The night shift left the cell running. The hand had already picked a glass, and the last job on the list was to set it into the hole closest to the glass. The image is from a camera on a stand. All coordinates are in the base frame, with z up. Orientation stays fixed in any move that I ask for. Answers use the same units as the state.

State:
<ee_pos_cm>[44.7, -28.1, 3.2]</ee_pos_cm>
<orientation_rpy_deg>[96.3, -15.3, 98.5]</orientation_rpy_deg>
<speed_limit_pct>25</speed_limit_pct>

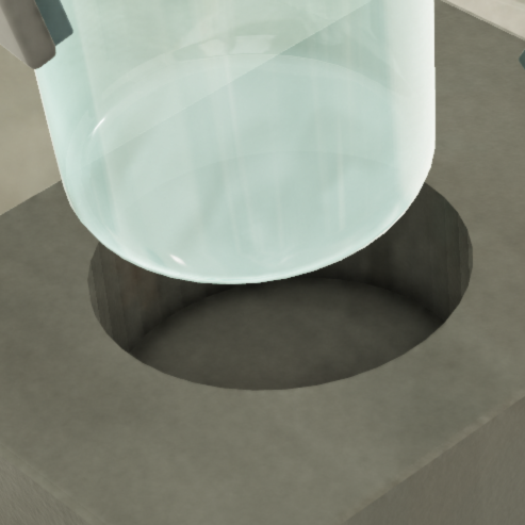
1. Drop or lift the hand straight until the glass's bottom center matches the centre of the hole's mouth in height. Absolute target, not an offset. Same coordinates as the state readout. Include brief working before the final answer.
Now at [44.7, -28.1, 3.2]
Move by [0.0, 0.0, -1.3]
x: 44.7 + 0.0 = 44.7
y: -28.1 + 0.0 = -28.1
z: 3.2 - 1.3 = 1.9
Final answer: [44.7, -28.1, 1.9]
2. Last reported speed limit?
25%
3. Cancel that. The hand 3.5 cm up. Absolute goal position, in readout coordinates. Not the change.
[44.7, -28.1, 6.7]
